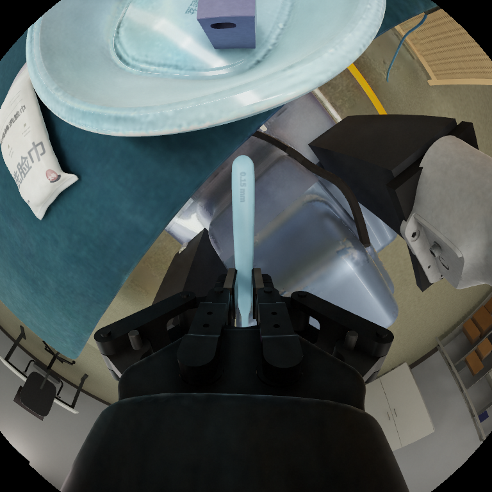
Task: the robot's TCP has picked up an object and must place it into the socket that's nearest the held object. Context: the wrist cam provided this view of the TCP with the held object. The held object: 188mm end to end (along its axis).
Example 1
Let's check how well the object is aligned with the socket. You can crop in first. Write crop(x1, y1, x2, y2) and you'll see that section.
crop(160, 0, 440, 280)
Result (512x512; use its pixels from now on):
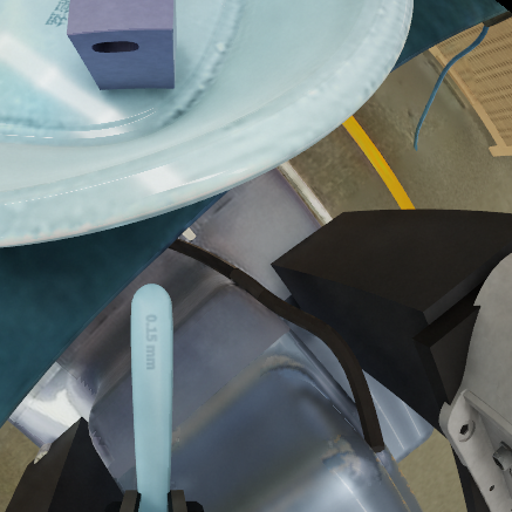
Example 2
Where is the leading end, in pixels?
[151, 283]
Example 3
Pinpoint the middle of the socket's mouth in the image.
[115, 47]
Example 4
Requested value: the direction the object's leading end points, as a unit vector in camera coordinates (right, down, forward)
[0.02, -0.96, -0.28]
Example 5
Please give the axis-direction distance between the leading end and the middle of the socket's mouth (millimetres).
94.7 mm
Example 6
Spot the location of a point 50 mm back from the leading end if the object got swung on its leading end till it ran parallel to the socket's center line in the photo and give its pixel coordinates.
[148, 407]
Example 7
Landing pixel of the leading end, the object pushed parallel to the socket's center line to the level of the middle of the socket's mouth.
[160, 47]
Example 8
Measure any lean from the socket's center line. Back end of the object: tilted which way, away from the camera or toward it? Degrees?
Toward the camera, 14°
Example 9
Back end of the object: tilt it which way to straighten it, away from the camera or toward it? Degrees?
Away from the camera, 14°
